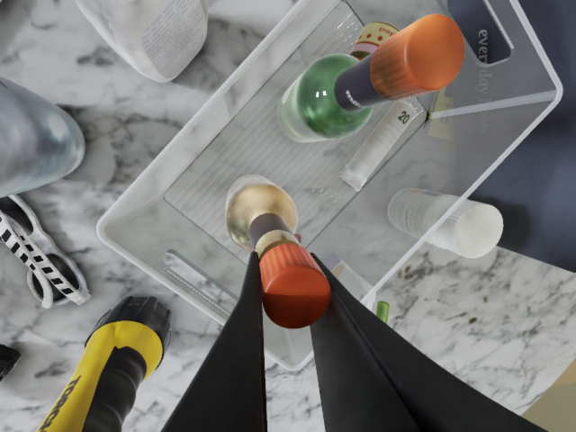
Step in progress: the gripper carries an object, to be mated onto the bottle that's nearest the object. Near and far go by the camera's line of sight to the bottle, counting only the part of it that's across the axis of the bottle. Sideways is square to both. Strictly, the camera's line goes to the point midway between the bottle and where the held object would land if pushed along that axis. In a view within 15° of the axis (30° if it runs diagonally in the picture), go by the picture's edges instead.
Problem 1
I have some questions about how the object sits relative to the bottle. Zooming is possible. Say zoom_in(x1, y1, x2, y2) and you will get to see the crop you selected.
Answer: zoom_in(230, 210, 330, 310)
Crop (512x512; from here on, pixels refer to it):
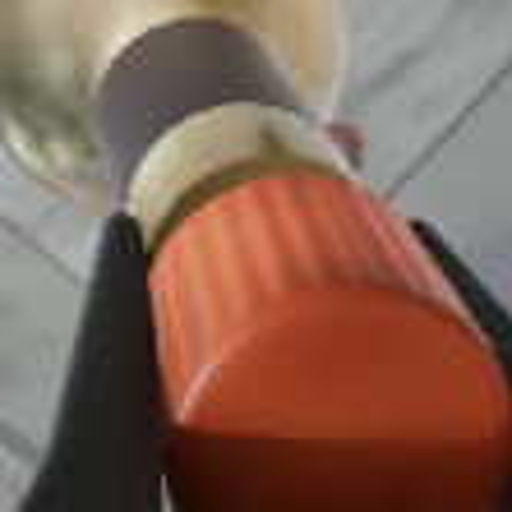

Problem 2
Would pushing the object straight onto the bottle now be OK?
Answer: No. Shift the object 2.2 mm to the near side. Then slide it straight on.

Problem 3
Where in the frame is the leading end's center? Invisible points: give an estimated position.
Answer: x=288, y=316

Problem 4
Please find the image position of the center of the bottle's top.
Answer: x=269, y=275

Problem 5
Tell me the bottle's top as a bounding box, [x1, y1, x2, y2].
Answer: [144, 153, 391, 391]

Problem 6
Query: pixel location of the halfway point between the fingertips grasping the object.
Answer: x=249, y=238

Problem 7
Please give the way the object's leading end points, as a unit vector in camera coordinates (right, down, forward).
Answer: [-0.18, -0.22, 0.96]

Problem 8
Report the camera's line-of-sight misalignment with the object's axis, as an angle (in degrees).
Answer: 26

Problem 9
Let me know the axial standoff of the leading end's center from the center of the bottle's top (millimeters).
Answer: 3.7

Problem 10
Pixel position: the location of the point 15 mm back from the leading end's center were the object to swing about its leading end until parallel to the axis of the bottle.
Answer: x=329, y=406

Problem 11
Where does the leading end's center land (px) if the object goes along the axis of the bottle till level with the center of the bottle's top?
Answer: x=280, y=297
